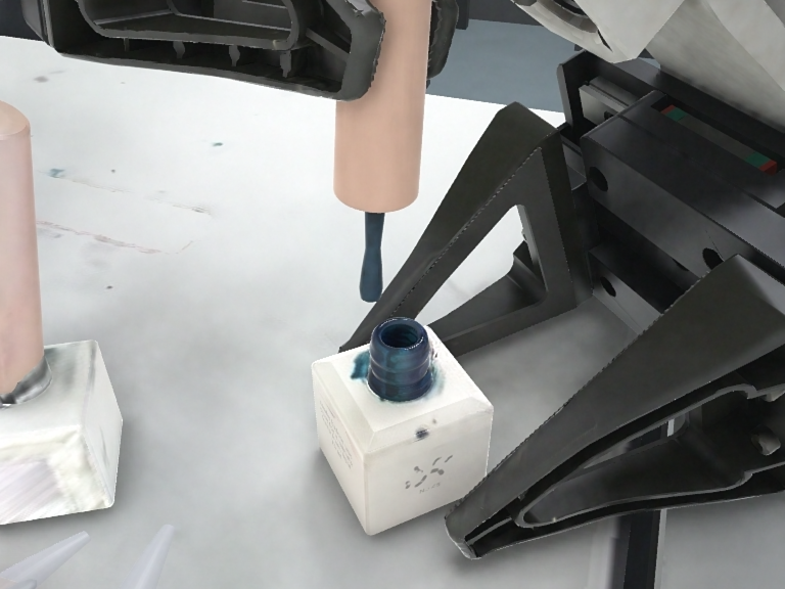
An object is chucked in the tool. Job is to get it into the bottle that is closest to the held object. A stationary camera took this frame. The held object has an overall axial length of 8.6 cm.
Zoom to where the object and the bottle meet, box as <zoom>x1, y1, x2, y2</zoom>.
<zoom>300, 190, 520, 410</zoom>
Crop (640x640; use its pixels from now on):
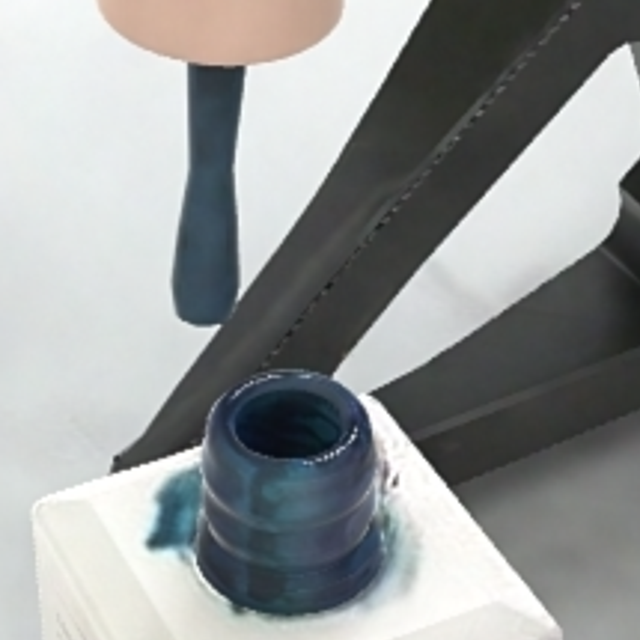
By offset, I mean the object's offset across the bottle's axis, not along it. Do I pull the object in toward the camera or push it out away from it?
Pull it in toward the camera, 4.5 mm.
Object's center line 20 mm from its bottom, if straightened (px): [196, 74]
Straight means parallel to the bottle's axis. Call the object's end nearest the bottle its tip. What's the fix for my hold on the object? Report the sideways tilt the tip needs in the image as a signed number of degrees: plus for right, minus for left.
4°
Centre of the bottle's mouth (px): [289, 417]
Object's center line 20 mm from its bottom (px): [215, 71]
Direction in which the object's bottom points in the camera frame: [-0.06, 0.80, 0.60]
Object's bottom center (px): [203, 319]
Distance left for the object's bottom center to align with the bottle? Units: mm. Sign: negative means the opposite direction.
-5.9
